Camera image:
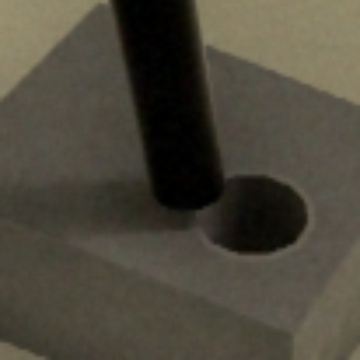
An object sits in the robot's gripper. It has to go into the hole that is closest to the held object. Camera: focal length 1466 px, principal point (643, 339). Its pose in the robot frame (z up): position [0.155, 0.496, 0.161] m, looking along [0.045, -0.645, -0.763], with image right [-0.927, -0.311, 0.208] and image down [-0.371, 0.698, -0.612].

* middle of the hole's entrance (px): (252, 214)
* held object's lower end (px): (188, 184)
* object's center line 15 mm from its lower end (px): (170, 89)
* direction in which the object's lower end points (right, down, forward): [-0.11, 0.61, 0.78]
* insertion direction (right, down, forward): [-0.21, 0.61, 0.76]
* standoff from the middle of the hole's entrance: 3 mm
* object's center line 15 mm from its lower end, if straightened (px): (184, 90)
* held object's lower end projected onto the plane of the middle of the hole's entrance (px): (189, 201)
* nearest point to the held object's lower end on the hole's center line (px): (252, 197)

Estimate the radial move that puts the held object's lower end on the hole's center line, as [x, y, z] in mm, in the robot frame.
[-7.4, -1.8, 0.0]

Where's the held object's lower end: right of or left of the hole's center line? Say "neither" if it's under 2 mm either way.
left

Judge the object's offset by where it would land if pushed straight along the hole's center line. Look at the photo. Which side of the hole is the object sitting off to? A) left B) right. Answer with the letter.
A

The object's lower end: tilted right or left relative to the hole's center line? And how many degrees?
right, 6°

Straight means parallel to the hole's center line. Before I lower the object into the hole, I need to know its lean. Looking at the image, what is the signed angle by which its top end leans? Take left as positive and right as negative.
6°

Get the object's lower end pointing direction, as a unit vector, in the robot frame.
[-0.09, -0.04, -0.99]

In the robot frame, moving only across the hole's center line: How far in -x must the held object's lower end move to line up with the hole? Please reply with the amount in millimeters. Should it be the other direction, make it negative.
+7

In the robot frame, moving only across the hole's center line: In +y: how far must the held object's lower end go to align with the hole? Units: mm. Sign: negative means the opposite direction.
-2
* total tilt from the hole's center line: 6°
